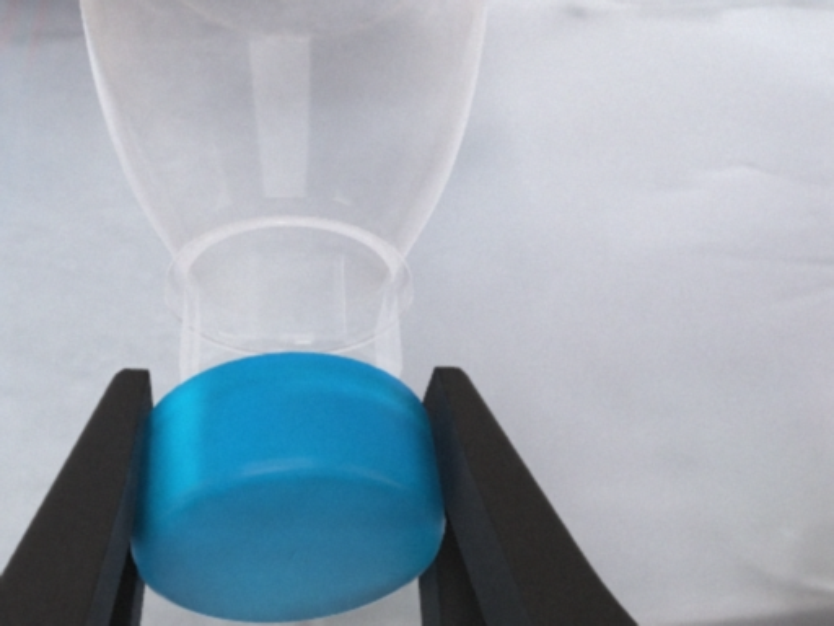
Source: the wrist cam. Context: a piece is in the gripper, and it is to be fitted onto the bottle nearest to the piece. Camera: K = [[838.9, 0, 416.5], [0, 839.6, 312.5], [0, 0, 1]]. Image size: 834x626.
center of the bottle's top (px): [291, 386]
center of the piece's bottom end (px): [288, 445]
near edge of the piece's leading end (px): [286, 349]
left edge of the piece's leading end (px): [140, 453]
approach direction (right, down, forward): [-0.08, -0.85, 0.52]
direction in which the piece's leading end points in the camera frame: [-0.14, -0.71, 0.69]
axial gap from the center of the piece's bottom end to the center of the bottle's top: 7.5 mm
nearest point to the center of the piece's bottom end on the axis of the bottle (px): [292, 445]
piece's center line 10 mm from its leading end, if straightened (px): [288, 531]
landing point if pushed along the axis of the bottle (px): [288, 386]
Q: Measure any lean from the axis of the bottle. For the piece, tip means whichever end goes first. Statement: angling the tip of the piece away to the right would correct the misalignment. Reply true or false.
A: true
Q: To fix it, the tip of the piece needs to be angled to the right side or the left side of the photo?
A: It needs to be angled to the right side.
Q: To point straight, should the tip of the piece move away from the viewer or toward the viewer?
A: toward
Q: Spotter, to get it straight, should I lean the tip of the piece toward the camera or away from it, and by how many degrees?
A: Toward the camera, 13°
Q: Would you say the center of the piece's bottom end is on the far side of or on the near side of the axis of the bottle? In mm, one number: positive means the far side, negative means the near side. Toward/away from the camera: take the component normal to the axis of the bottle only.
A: -0.1
